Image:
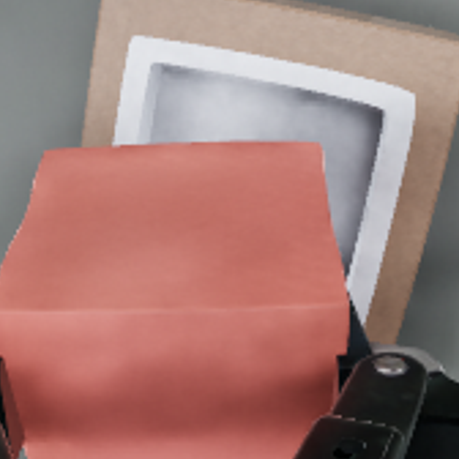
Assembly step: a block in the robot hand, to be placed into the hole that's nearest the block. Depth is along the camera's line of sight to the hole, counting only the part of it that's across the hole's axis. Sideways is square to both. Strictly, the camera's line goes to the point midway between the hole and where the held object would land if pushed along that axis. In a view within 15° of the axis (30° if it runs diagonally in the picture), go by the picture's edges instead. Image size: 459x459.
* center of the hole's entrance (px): (249, 192)
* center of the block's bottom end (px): (189, 252)
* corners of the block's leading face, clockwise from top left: (39, 145), (328, 136), (316, 340), (73, 346)
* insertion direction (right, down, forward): [0.17, -0.22, 0.96]
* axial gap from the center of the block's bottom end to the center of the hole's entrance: 27.5 mm
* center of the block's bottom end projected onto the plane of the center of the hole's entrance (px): (209, 216)
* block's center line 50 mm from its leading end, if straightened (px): (133, 351)
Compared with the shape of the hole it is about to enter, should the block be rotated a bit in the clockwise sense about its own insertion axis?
Yes
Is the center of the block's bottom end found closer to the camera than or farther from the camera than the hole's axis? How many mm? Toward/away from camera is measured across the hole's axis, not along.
farther, 11.5 mm
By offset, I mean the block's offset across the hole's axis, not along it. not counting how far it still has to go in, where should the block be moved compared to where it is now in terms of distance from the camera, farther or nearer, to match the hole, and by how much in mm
nearer, 11.5 mm
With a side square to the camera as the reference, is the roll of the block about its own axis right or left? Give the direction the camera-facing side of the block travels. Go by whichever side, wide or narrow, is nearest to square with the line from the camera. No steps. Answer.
left
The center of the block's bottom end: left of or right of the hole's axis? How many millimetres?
left, 6.8 mm
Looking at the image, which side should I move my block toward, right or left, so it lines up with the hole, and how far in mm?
Right, 6.8 mm
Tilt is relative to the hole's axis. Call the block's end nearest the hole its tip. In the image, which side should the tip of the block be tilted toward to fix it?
Right
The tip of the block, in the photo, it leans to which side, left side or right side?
left
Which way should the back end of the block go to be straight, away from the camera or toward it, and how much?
Toward the camera, 8 degrees.
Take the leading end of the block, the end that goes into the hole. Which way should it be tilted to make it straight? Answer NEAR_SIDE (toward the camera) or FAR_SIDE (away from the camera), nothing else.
FAR_SIDE
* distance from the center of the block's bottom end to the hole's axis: 13.3 mm
